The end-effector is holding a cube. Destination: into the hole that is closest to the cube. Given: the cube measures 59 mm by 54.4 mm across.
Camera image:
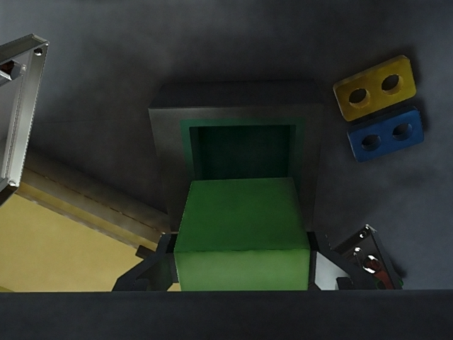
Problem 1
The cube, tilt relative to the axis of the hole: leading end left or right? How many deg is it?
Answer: left, 1°
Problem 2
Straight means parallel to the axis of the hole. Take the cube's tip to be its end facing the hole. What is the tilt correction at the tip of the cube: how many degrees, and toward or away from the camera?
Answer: 4° toward the camera
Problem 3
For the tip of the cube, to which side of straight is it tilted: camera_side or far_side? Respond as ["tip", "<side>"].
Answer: ["tip", "far_side"]
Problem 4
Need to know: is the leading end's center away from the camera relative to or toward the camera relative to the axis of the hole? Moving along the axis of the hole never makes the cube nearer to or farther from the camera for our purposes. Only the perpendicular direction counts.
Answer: away
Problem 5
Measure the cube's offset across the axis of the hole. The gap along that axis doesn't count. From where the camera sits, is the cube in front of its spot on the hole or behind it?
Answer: behind
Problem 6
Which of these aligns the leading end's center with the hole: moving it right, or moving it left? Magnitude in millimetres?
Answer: left, 1.3 mm
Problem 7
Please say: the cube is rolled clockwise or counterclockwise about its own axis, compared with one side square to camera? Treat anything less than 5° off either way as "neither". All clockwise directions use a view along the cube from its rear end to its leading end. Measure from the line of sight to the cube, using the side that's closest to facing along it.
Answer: neither
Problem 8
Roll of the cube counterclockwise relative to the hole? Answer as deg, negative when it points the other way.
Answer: 1
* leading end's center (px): [243, 216]
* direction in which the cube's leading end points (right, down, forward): [0.04, -0.48, 0.88]
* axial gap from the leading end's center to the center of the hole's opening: 10.6 mm
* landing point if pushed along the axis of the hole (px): [244, 205]
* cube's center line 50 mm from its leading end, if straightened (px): [241, 281]
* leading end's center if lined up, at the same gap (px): [242, 177]
